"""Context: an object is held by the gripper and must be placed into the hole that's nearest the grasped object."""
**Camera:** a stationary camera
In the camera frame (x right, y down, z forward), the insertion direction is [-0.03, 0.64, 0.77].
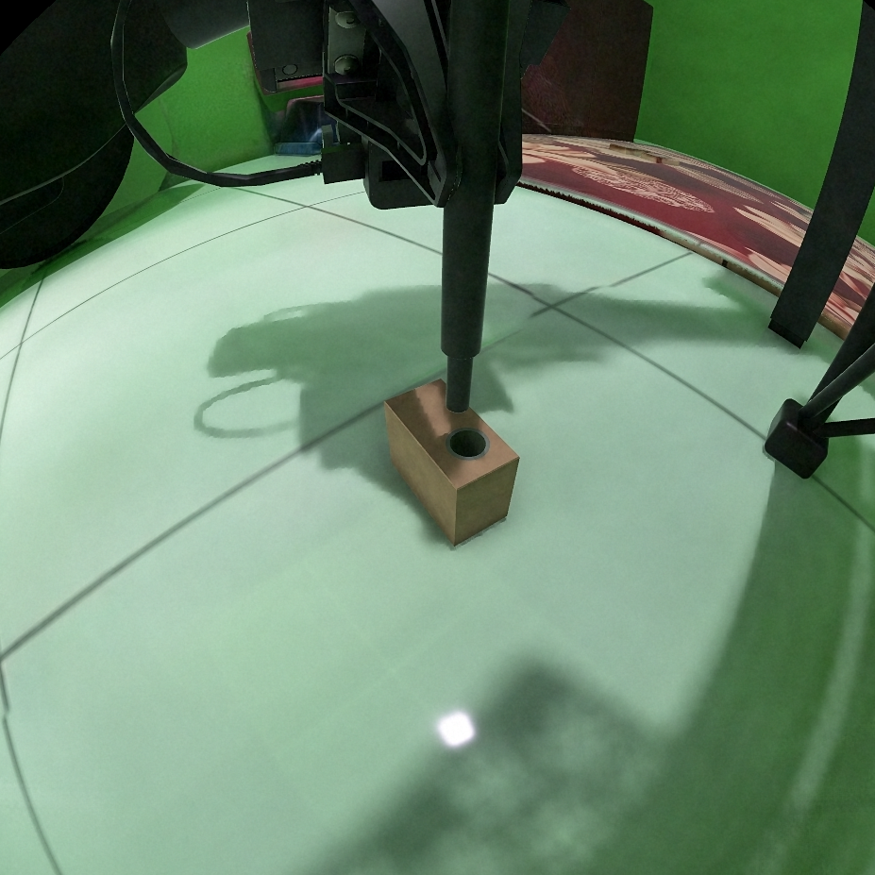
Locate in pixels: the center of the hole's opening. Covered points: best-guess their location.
(467, 443)

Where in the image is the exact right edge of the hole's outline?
(486, 444)

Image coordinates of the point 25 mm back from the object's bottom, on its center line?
(461, 341)

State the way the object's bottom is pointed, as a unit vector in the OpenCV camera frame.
[-0.04, 0.64, 0.77]

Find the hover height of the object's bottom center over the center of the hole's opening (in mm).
16

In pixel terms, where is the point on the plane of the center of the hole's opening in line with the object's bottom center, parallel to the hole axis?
(456, 439)

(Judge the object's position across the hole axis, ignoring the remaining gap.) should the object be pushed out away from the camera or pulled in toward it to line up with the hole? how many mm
pulled in toward the camera, 2 mm

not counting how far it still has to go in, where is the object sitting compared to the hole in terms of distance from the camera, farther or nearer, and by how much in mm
farther, 2 mm

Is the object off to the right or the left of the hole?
It's off to the left.

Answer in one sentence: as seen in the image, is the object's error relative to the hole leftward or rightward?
Its error is leftward.

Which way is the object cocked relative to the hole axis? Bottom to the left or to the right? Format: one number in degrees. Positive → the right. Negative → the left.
-1
